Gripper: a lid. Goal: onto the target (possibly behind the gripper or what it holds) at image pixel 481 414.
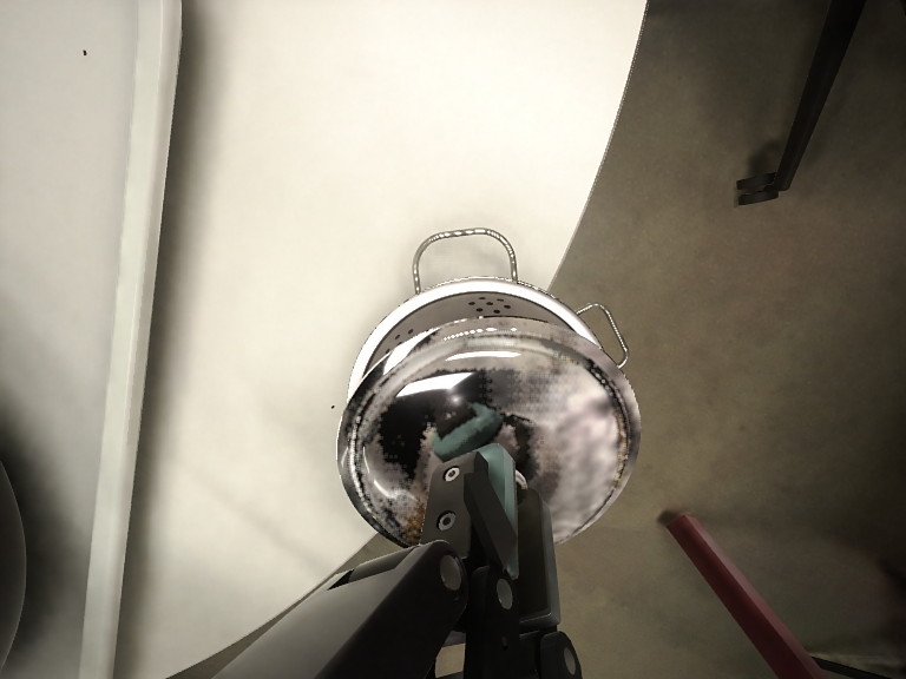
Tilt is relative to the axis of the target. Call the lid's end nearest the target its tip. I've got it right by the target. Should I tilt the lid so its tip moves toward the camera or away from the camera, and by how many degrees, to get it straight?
Tip away from the camera, 13°
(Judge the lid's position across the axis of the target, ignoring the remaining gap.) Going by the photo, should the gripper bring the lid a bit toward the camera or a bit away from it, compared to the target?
A bit toward the camera, 4.6 mm.
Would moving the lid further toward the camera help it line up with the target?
Yes
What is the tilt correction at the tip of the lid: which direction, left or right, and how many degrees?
Right, 3°
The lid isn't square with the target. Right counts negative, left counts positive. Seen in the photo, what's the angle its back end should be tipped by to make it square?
3°
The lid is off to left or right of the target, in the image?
Right
